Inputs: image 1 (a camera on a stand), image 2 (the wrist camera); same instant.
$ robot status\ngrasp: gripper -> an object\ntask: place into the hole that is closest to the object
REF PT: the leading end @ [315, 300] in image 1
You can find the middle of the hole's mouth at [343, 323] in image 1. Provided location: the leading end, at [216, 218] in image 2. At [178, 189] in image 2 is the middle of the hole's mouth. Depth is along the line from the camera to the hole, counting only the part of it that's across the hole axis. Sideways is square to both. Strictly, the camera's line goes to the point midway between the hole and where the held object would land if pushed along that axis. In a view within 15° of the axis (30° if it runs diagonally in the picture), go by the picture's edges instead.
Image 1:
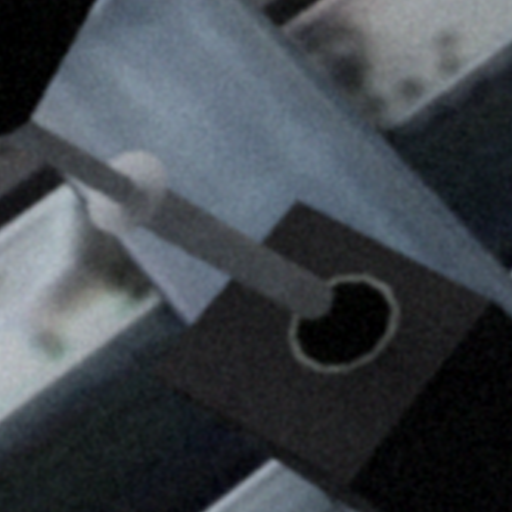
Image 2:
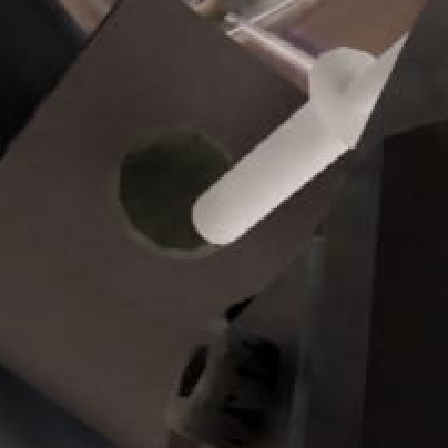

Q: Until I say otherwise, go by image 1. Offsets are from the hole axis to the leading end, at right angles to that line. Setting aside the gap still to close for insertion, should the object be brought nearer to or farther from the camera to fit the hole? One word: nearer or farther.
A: nearer
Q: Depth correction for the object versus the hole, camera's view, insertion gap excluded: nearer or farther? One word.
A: nearer
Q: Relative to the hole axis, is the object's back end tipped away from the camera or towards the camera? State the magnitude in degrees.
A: 1° away
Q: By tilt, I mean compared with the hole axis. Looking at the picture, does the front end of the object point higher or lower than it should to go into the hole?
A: higher
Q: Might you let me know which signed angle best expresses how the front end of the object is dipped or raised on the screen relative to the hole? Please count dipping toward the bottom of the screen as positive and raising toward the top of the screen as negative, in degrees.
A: -9°
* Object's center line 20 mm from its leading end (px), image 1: [163, 213]
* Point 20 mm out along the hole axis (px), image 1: [219, 217]
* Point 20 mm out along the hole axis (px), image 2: [263, 110]
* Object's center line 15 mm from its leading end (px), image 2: [300, 147]
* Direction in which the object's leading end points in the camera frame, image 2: [-0.51, 0.48, 0.71]
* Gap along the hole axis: 0.0009 m
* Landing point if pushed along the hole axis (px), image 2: [213, 221]
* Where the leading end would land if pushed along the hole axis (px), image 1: [320, 304]
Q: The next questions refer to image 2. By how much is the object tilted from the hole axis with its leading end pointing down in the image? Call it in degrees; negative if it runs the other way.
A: +7
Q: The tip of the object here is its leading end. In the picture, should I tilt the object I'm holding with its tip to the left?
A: No
